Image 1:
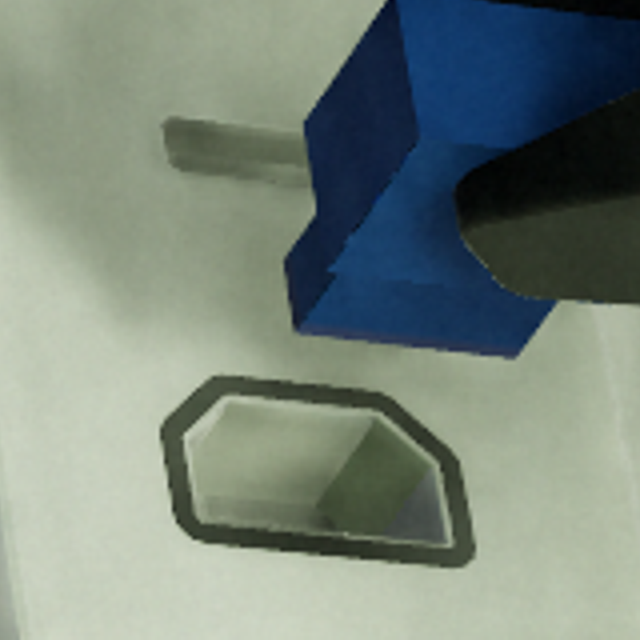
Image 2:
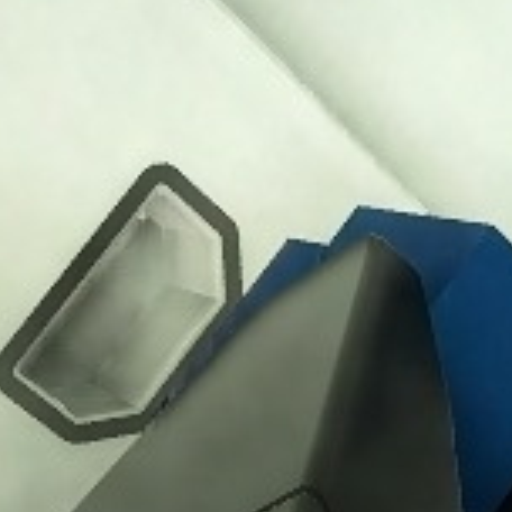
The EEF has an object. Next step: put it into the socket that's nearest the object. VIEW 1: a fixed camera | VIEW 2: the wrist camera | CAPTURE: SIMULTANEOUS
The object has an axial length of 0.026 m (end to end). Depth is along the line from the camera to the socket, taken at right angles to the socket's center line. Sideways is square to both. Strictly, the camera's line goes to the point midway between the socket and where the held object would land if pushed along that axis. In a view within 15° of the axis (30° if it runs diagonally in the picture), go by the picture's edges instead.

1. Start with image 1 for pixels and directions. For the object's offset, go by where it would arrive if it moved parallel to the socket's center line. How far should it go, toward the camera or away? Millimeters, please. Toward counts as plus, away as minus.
+1 mm
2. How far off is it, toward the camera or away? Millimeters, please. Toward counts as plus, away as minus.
-1 mm
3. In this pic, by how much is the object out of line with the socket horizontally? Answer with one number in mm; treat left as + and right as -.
+2 mm
